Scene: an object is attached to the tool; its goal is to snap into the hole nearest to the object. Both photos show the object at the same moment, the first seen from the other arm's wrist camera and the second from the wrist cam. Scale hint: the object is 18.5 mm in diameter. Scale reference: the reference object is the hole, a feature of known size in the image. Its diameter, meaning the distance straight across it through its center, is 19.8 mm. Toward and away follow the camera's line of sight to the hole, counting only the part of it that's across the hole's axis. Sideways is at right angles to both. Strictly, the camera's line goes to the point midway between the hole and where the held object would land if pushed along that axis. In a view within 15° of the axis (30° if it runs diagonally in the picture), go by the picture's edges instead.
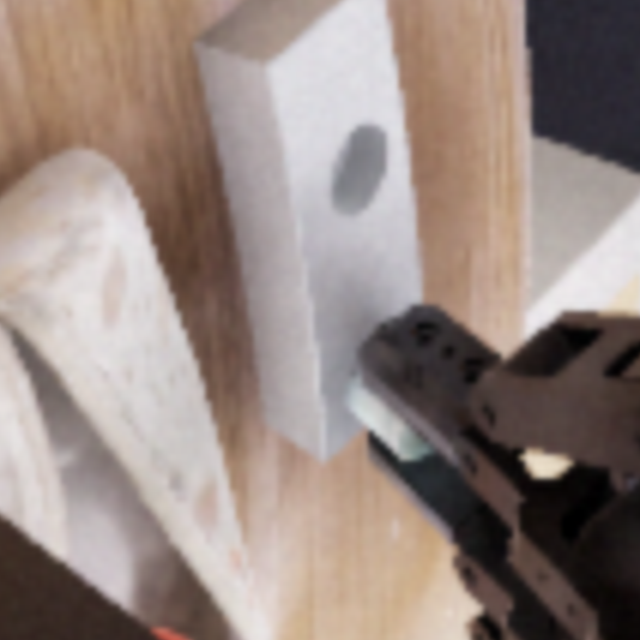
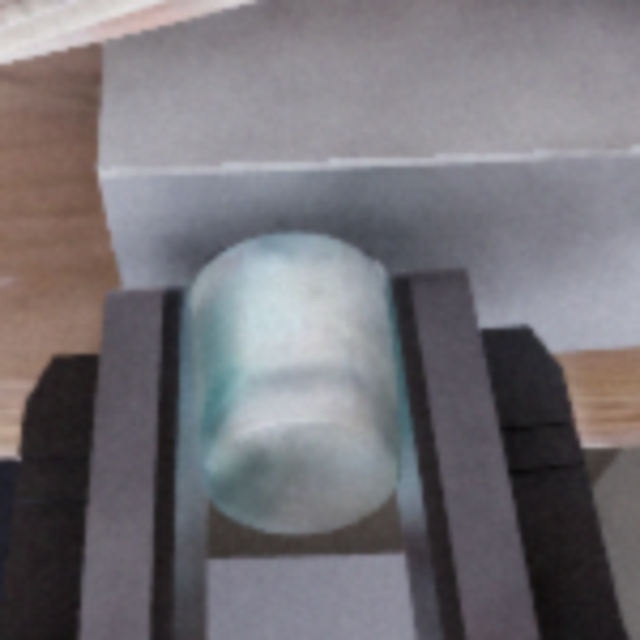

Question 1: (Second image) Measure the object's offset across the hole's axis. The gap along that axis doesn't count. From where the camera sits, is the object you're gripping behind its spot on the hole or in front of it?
In front

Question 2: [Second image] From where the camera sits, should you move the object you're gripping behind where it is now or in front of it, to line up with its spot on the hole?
Behind

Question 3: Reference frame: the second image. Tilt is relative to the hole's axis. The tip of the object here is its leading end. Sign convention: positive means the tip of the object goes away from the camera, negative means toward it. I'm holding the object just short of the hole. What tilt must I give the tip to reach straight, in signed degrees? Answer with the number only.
-14

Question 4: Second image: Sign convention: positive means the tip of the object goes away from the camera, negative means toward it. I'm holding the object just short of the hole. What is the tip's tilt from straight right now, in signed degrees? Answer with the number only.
14
